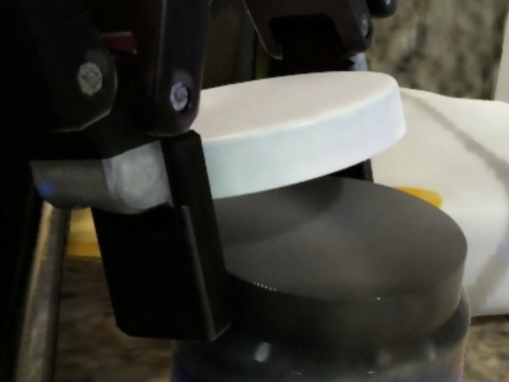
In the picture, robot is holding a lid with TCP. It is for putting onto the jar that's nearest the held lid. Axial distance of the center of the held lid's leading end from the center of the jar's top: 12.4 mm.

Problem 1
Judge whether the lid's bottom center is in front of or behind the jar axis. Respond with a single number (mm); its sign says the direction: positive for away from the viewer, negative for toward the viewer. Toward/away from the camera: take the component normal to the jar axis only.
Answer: 8.5
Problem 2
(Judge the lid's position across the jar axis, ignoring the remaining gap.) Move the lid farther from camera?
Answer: No
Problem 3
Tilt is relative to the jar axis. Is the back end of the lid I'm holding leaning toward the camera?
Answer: No.
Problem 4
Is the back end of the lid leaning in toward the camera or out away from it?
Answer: away
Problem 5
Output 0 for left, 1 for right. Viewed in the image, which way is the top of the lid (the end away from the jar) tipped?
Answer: 0
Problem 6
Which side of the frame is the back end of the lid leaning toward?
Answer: Left
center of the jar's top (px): (332, 226)
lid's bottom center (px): (255, 152)
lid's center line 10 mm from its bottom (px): (245, 107)
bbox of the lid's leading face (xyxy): [95, 113, 406, 205]
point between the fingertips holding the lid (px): (273, 276)
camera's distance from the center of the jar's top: 16.5 cm
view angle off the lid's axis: 77.2 degrees
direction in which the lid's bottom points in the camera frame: [0.15, 0.96, 0.25]
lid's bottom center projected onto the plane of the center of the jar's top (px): (252, 204)
